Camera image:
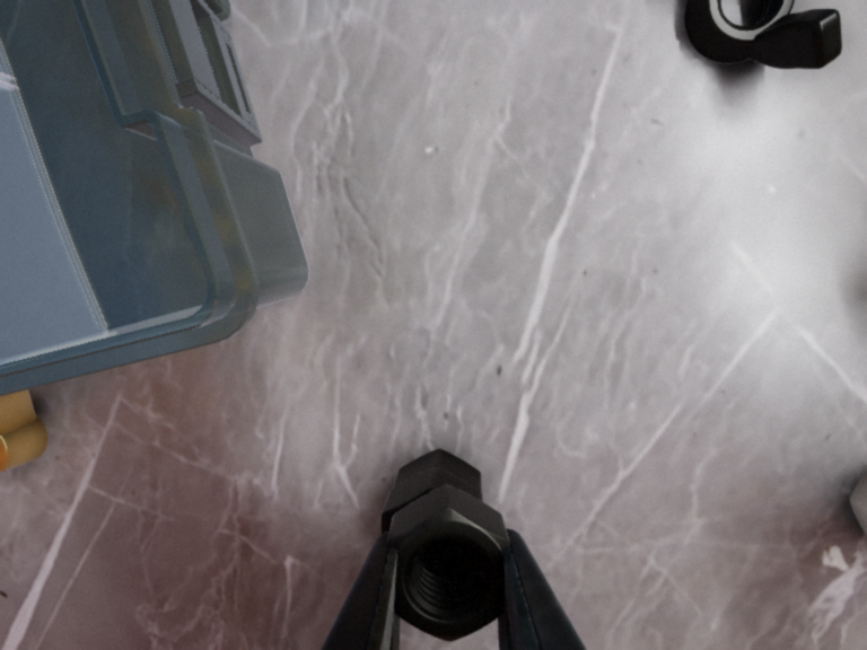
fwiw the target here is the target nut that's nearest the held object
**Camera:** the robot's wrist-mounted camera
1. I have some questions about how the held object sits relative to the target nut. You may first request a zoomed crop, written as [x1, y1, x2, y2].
[340, 400, 590, 650]
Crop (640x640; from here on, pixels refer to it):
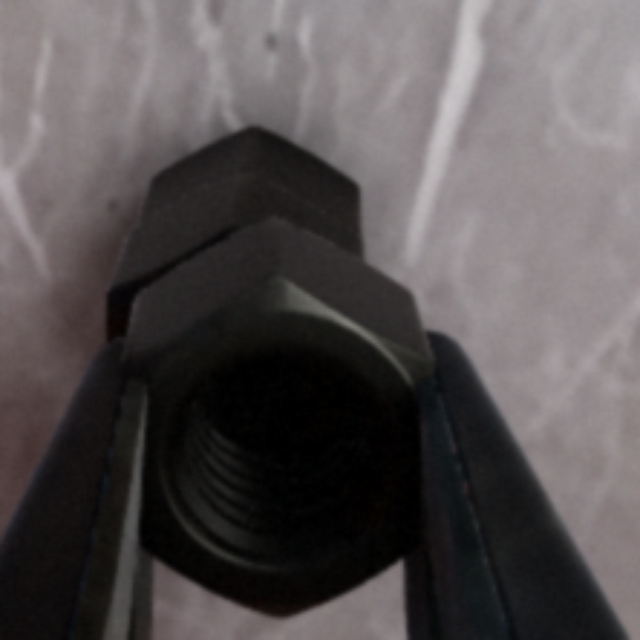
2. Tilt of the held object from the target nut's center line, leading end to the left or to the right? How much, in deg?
left, 4 deg
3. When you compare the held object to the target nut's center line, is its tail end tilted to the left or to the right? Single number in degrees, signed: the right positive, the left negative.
4
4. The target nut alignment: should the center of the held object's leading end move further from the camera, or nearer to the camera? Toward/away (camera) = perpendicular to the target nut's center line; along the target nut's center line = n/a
further
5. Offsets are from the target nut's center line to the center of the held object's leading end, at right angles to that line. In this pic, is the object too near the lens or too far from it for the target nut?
Too near
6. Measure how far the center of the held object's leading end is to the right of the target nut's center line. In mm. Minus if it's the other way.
3
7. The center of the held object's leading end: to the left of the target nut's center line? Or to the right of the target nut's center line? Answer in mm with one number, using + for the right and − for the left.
3
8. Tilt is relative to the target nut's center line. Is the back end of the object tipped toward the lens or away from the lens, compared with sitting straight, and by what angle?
Toward the lens, 6°
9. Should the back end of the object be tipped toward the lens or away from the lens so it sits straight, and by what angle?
Away from the lens, 6°
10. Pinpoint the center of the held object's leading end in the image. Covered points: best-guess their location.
[275, 365]
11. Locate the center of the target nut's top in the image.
[235, 372]
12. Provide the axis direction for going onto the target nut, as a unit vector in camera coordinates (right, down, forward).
[0.09, -0.15, 0.98]
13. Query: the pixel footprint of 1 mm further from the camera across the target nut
10.2
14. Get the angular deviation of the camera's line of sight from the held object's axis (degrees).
29 deg
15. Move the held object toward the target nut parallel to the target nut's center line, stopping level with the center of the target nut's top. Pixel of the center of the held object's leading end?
[278, 336]
